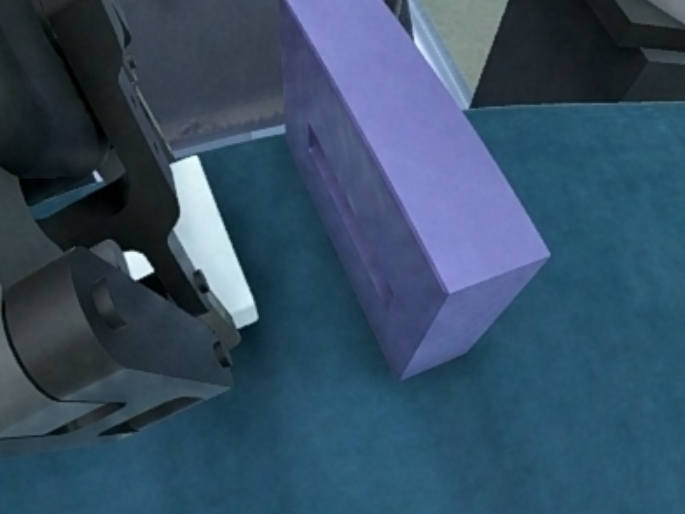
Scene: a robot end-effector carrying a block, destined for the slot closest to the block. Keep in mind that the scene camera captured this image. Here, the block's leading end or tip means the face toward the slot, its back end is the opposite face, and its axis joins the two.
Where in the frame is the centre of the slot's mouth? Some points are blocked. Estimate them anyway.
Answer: (346, 211)
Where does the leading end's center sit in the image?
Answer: (225, 232)
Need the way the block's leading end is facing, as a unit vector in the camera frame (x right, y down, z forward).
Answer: [0.90, -0.37, 0.24]
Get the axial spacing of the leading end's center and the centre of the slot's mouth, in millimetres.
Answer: 31
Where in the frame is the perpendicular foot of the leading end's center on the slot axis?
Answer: (234, 251)
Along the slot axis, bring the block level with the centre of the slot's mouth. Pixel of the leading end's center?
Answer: (322, 198)
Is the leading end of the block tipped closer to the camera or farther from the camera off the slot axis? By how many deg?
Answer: 1.5° farther
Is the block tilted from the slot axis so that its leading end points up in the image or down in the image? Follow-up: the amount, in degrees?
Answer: 0.3° up
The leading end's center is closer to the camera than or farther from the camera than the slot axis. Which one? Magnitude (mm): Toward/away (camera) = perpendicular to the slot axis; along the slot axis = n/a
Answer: 23 mm farther
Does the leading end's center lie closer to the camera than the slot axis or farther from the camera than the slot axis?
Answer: farther
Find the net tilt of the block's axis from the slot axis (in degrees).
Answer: 1.6
